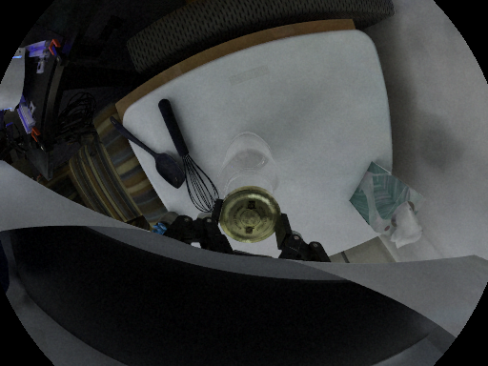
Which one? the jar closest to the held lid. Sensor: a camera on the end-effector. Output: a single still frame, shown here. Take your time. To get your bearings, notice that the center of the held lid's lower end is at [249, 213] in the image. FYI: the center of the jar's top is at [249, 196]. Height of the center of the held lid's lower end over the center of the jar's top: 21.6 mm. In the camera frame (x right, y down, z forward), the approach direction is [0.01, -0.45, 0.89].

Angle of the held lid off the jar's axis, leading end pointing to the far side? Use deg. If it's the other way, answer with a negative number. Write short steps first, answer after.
Leading end at [249, 213]
10 mm back along its center line: [250, 218]
If it were straight, that would be at [249, 219]
The difference has a component of 1.0 px to the near side
At about 0.75 px/mm, that's 1.0 / 0.75 = 1.3 mm
Its tail end leans asin(1.3 / 10) = 7° that way, so its leading end points to the far side
Answer: 7
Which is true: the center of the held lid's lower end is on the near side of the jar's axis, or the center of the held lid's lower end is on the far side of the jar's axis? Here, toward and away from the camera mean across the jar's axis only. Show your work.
Leading end at [249, 213], jar at [249, 196]
Gap along the axis ≈ 21.6 mm
Pushed straight on, it lands at [249, 202]
Its miss has a component of 6.1 px to the far side
Scale that way ≈ 0.72 px/mm
Offset = 6.1 / 0.72 = 8.5 mm
Answer: far side
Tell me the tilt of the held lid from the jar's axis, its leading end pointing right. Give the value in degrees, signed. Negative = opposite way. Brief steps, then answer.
Leading end at [249, 213]
10 mm back along its center line: [250, 218]
If it were straight, that would be at [249, 219]
The difference has a component of 0.2 px right
At about 0.96 px/mm, that's 0.2 / 0.96 = 0.2 mm
Its tail end leans asin(0.2 / 10) = 1° that way, so its leading end points left
Answer: -1
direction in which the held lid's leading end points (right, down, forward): [-0.01, -0.33, 0.94]
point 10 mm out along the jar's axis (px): [249, 201]
